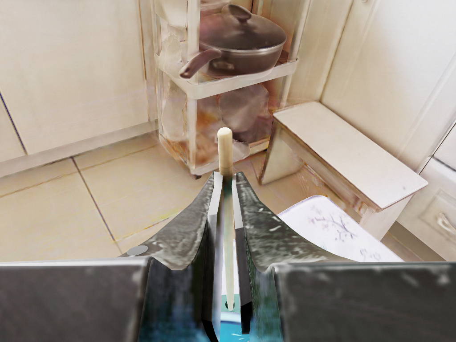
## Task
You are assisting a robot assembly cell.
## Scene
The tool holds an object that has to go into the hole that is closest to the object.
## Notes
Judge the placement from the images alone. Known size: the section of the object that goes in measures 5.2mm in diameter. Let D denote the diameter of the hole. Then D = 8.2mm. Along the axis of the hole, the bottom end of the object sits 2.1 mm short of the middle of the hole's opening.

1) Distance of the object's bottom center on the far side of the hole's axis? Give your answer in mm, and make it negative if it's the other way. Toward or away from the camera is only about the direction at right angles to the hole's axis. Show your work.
Bottom at (230, 308), hole at (230, 304)
Gap along the axis ≈ 2.1 mm
Pushed straight in, it lands at (230, 310)
Its miss has a component of 5.2 px nearer to the camera
Scale that way ≈ 1.19 px/mm
Offset = 5.2 / 1.19 = 4.4 mm
=> -4.4
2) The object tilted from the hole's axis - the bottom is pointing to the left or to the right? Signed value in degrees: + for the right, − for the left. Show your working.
Bottom at (230, 308)
50 mm back along its center line: (229, 283)
If it were straight, that would be at (237, 279)
The difference has a component of 6.1 px to the left
At about 1.42 px/mm, that's 6.1 / 1.42 = 4.3 mm
Its upper end leans asin(4.3 / 50) = 5° that way, so its bottom points to the right
=> 5
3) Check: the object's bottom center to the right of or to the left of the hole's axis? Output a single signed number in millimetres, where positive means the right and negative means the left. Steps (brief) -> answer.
Bottom at (230, 308), hole at (230, 304)
Gap along the axis ≈ 2.1 mm
Pushed straight in, it lands at (230, 310)
Its miss has a component of 1.4 px to the right
Scale that way ≈ 1.21 px/mm
Offset = 1.4 / 1.21 = 1.2 mm
=> 1.2
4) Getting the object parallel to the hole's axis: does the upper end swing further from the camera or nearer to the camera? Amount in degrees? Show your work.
If it were straight, the object would be seen about 24° from end-on
It's seen about 19° from end-on
Its upper end leans 24 - 19 = 5° nearer to the camera, so its bottom points further from the camera
=> 5° further
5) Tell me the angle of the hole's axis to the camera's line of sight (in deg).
24
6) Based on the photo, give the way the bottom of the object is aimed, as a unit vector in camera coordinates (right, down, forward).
[0.02, 0.67, 0.74]
